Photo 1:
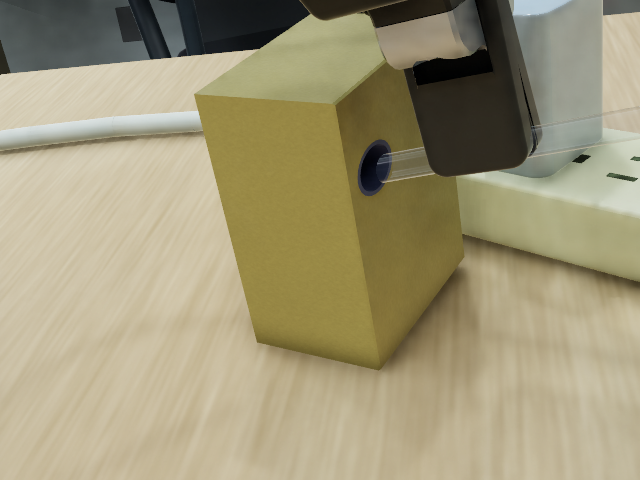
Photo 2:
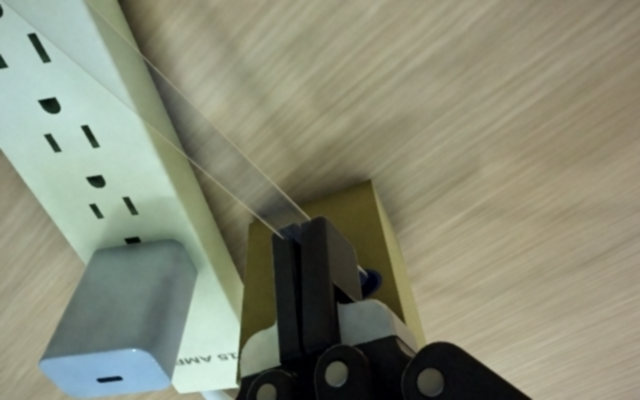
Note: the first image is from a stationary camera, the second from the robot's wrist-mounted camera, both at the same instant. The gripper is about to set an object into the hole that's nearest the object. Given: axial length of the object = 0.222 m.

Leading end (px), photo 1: (384, 168)
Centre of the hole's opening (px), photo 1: (375, 167)
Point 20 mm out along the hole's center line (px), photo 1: (454, 176)
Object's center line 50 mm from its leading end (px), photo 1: (601, 129)
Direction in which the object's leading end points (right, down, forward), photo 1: [-0.85, 0.12, 0.52]
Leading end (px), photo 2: (353, 280)
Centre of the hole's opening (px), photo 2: (356, 285)
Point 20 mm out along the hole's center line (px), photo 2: (333, 244)
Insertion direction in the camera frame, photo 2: [0.39, 0.71, 0.59]
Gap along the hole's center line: 2 mm
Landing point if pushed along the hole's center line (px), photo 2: (356, 285)
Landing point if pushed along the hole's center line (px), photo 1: (375, 167)

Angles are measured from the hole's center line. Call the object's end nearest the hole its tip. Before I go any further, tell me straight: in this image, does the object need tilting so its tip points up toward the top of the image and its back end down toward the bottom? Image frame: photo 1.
Yes

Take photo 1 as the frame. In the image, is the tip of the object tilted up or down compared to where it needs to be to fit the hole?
down

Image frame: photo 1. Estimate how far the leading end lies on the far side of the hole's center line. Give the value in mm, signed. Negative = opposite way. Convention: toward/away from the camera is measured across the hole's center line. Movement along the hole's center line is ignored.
0

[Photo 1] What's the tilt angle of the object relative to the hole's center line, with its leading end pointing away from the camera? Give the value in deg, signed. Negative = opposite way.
+0.2

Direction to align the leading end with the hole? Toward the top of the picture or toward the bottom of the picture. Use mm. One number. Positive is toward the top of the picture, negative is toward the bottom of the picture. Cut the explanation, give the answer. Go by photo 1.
0
